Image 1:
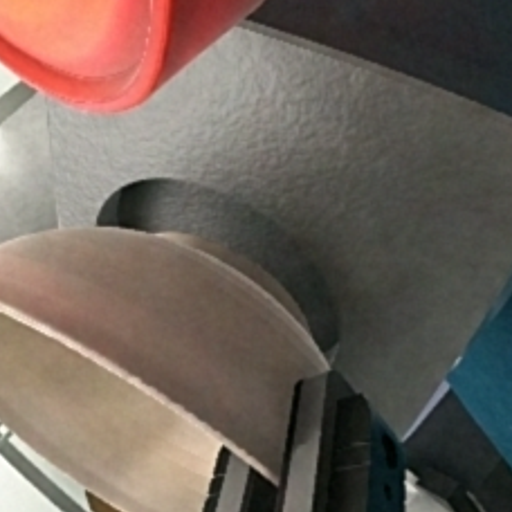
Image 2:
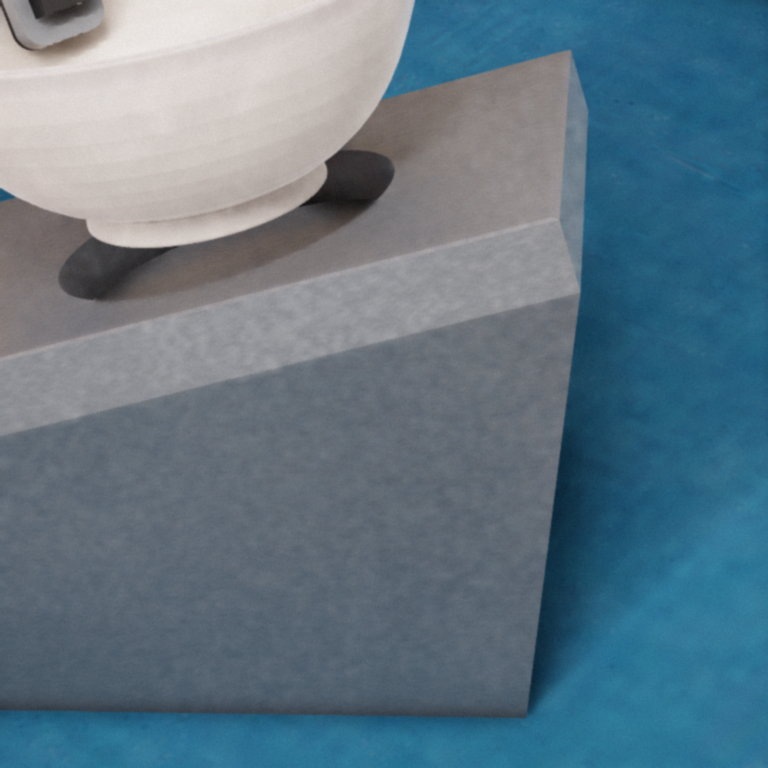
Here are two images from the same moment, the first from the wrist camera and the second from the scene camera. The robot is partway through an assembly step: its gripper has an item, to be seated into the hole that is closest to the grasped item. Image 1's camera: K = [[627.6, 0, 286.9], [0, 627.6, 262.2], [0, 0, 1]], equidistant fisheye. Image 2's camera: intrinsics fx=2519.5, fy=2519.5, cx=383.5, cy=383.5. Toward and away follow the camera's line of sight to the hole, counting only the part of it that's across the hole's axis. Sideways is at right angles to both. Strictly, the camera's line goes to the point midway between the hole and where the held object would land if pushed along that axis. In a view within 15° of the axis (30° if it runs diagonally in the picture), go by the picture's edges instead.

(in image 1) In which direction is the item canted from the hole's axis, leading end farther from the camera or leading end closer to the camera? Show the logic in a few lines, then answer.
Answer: If it were straight, the item would be seen about 54° from end-on
It's seen about 61° from end-on
Its rear end leans 61 - 54 = 7° farther from the camera, so its leading end points closer to the camera
Final answer: closer
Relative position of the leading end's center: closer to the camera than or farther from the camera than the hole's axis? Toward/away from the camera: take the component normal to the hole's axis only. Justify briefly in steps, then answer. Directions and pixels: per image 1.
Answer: Image 1: leading end at [220, 308], hole at [210, 297]
Image 2: leading end at [208, 198], hole at [227, 222]
Let g be the gap along the axis, d the offset away from image 1's camera, and s the offset to the right in image 1
s ≈ 4.0 mm
In image 1 it looks 0.9 mm out along the axis: 0.81 g + 0.59 d - 0.01 s = 0.9
In image 2 it looks -2.4 mm across the axis (right is positive): 0.86 d + 0.5 s = -2.4
Solving: g = 4.9 mm, d = -5.1 mm
Final answer: closer
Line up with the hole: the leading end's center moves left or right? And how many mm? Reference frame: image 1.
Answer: left, 4.0 mm
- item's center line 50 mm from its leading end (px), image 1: [124, 459]
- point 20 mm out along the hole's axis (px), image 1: [177, 347]
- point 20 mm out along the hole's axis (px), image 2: [199, 140]
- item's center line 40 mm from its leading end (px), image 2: [169, 32]
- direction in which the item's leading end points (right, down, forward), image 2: [0.19, 0.89, 0.40]
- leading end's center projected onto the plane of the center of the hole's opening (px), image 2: [214, 218]
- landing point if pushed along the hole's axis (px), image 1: [228, 296]
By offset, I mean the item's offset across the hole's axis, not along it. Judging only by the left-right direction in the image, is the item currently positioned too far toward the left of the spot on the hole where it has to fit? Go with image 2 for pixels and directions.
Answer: Yes
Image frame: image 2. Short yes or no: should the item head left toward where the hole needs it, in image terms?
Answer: No
